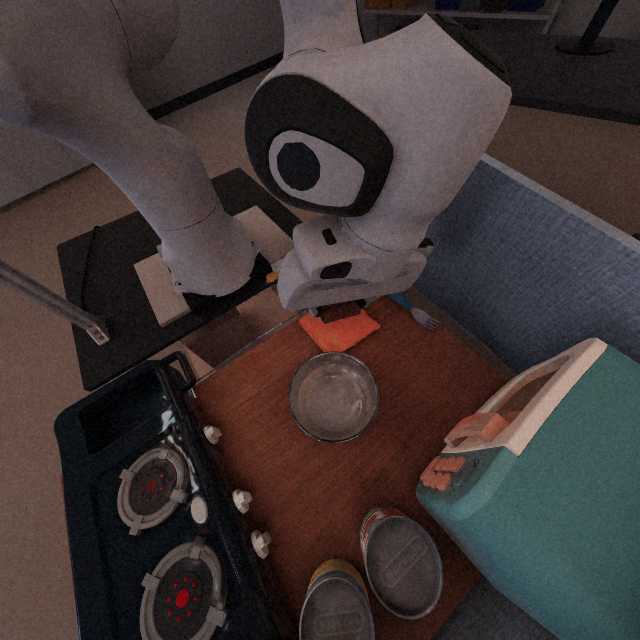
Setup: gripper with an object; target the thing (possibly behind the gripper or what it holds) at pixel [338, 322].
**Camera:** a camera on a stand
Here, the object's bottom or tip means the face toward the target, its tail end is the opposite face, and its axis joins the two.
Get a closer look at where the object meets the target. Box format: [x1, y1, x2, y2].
[290, 250, 460, 420]
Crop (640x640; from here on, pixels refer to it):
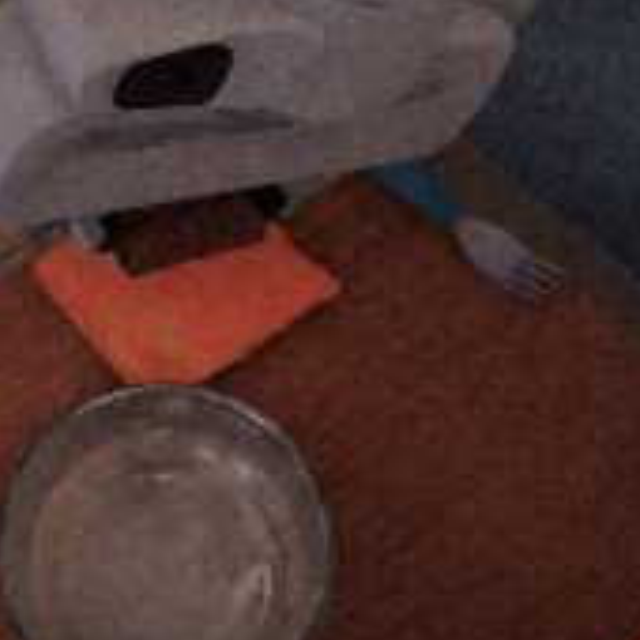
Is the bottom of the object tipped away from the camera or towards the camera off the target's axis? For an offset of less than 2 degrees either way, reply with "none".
towards
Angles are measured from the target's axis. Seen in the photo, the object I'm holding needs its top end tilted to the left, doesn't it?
Yes
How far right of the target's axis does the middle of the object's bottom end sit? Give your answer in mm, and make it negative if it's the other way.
-0.1
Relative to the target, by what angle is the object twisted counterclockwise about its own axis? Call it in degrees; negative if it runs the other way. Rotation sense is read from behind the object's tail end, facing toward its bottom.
-12
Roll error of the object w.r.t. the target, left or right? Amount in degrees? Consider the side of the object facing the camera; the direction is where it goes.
12 degrees left
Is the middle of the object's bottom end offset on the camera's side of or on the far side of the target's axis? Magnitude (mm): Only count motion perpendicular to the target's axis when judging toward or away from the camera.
2.3 mm to the camera's side
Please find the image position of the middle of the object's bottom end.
(181, 229)
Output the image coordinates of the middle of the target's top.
(182, 271)
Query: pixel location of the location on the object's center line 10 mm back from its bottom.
(186, 214)
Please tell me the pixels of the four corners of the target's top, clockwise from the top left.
(26, 256), (196, 145), (345, 286), (164, 421)
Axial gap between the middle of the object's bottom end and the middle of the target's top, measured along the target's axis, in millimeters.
Hard to tell at this size: about 15 to 59 mm. A closer look would settle it.
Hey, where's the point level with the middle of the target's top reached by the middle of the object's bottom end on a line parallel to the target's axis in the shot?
(182, 275)
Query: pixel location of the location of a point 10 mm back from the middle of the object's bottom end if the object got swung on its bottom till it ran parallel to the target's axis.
(180, 216)
